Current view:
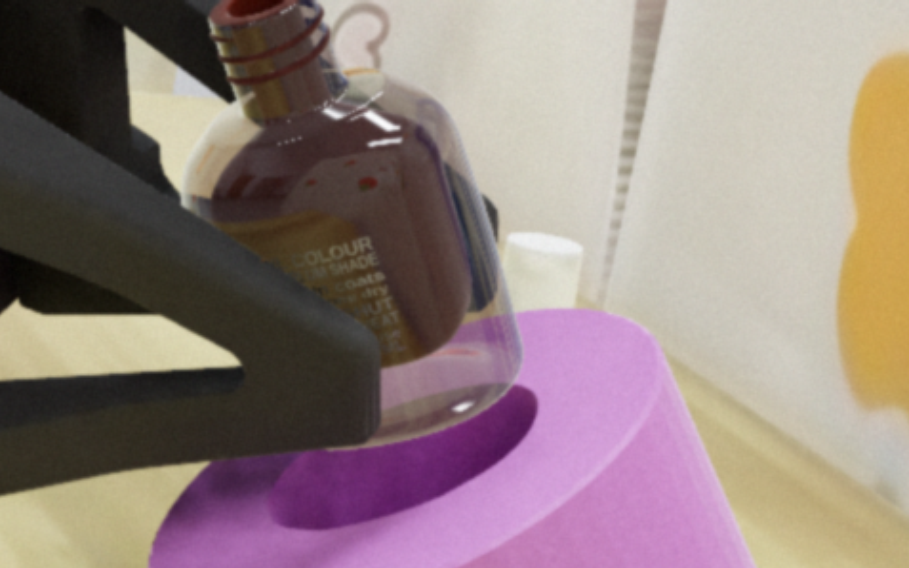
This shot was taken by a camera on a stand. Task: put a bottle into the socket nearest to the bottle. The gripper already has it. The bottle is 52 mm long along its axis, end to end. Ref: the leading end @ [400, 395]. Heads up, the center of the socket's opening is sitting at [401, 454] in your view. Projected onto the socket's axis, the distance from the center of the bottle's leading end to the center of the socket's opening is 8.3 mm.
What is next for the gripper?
Swing the bottle's rear end 5 degrees left and 4 degrees farther from the camera, pivoting on its leading end. Move the bottle 3 mm left and 3 mm farther from the camera. Then slide it straight in.
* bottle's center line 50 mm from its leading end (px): [265, 19]
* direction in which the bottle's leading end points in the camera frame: [0.29, 0.85, 0.45]
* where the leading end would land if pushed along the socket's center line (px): [427, 452]
